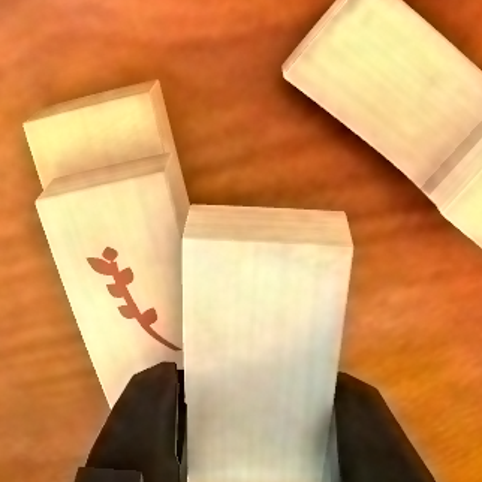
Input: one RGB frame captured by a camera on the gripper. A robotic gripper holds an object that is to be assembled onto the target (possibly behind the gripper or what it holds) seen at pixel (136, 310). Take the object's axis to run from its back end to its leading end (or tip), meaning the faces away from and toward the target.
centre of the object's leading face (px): (260, 340)
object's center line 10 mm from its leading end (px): (260, 369)
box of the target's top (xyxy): [31, 170, 231, 424]
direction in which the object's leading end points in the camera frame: [-0.04, -0.53, 0.85]
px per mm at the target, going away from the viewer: 3.8
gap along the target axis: 11.7 mm
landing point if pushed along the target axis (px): (259, 312)

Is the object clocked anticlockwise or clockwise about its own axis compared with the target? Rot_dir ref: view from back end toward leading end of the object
clockwise

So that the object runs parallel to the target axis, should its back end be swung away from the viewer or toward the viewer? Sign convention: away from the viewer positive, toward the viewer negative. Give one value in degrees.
-2

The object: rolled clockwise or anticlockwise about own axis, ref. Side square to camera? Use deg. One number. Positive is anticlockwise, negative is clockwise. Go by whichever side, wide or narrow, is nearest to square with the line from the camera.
-2
